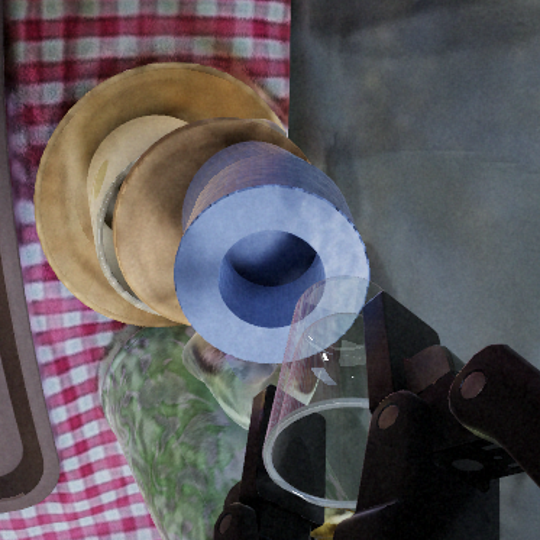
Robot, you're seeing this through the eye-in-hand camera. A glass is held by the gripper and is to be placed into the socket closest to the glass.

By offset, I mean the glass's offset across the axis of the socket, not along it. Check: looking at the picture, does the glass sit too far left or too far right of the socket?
Too far right

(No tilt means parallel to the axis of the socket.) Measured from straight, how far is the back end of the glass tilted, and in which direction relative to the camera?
7.5°, away from the camera

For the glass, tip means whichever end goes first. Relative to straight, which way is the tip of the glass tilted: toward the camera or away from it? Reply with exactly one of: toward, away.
toward

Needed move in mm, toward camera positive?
3.3 mm

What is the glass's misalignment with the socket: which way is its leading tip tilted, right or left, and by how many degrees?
Right, 6.7 degrees

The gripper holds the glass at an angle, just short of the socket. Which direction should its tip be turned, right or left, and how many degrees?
Left, 6.7 degrees
